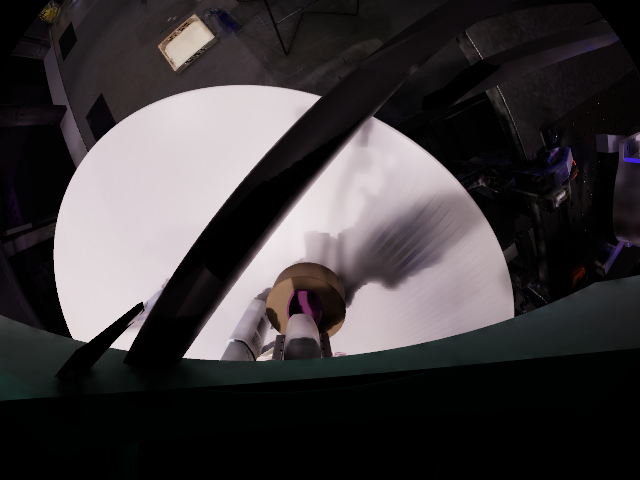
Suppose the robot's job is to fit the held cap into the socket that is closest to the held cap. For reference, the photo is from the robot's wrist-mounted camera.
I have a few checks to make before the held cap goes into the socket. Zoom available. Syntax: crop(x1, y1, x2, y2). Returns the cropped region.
crop(220, 250, 360, 390)
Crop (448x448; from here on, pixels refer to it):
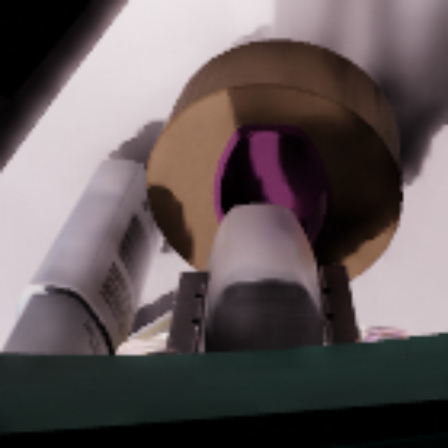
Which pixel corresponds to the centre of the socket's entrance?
(272, 201)
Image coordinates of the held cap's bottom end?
(261, 280)
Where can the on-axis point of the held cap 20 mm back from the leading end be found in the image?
(263, 314)
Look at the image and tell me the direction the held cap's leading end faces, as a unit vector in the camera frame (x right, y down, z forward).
[-0.10, -0.06, 0.99]
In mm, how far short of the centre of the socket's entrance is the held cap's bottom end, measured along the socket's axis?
26 mm
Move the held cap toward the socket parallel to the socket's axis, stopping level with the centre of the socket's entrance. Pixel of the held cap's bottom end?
(271, 227)
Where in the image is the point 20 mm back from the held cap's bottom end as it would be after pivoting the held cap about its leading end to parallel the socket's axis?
(252, 328)
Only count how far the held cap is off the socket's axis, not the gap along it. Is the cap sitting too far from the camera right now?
Yes
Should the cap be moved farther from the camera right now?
No
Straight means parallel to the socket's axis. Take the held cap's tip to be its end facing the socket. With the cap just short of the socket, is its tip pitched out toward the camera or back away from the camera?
Back away from the camera
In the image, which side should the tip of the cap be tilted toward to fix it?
Right
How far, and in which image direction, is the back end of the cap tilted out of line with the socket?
6° to the right
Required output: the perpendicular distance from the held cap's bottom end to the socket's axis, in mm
10 mm
